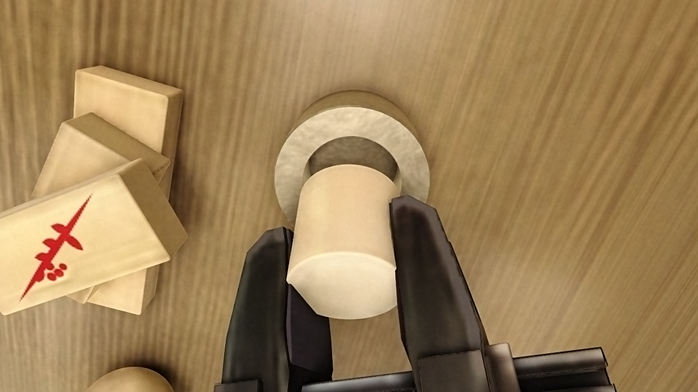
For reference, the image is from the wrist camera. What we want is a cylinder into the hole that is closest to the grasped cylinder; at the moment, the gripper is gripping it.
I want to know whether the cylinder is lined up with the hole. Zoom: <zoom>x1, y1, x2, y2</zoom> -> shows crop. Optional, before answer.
<zoom>240, 130, 490, 380</zoom>
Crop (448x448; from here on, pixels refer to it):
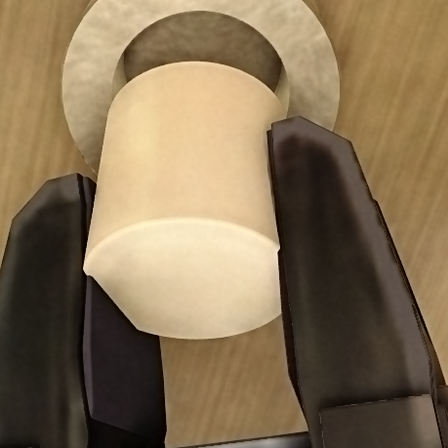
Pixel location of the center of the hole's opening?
[200, 97]
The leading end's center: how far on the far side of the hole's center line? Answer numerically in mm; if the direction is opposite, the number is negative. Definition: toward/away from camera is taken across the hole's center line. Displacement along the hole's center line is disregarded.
2.2
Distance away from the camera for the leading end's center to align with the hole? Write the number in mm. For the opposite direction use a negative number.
-2.2
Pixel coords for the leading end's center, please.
[197, 128]
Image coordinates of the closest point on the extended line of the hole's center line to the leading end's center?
[198, 116]
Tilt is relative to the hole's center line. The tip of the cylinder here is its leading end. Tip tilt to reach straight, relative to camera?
22° away from the camera.
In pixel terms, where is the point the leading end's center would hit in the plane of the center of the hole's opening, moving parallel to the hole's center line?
[198, 109]
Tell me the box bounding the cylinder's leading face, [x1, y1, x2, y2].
[107, 60, 286, 185]
